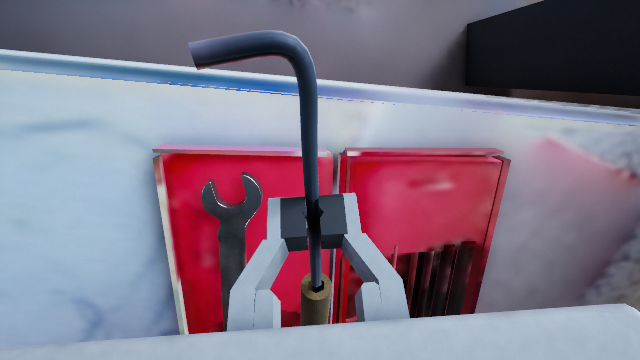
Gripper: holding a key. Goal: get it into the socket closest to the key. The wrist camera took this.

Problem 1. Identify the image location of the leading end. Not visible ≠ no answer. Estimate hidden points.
(316, 282)
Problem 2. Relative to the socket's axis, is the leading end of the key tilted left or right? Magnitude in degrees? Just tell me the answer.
Right, 3 degrees
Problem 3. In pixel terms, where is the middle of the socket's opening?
(316, 285)
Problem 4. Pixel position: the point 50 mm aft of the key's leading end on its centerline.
(312, 220)
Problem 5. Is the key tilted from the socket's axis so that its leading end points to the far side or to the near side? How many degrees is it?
Far side, 2 degrees
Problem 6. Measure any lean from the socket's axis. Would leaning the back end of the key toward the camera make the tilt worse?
Yes
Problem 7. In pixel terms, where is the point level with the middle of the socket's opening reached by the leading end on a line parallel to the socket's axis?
(315, 288)
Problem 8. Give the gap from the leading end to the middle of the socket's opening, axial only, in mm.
6.1 mm
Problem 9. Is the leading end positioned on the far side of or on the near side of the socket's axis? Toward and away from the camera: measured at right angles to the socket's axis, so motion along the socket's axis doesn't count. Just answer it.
Near side
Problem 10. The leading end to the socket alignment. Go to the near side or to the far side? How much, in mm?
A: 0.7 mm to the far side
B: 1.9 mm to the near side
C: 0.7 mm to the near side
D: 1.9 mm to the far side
D
